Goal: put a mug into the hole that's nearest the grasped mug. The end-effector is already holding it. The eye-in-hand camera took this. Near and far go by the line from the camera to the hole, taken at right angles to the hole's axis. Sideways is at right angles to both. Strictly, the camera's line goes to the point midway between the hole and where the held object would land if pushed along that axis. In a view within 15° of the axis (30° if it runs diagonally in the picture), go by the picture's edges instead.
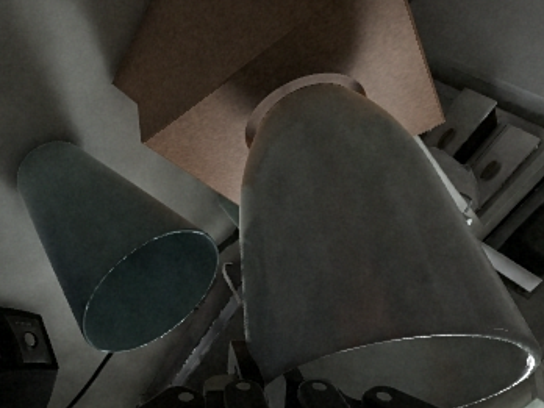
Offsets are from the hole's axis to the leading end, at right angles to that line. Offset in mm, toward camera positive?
10.9 mm
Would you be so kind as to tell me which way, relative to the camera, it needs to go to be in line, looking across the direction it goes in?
Away from the camera
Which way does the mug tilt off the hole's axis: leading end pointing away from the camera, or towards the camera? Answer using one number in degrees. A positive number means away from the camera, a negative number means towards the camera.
13
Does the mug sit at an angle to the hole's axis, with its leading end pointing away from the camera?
yes
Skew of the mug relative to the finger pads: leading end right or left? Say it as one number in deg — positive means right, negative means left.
-1
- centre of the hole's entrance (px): (304, 124)
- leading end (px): (310, 136)
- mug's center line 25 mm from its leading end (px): (319, 166)
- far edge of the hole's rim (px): (313, 158)
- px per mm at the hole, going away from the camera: 1.1
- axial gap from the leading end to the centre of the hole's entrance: 17.5 mm
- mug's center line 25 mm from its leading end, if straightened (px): (320, 173)
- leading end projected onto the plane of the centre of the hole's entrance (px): (303, 111)
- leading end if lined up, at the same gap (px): (310, 148)
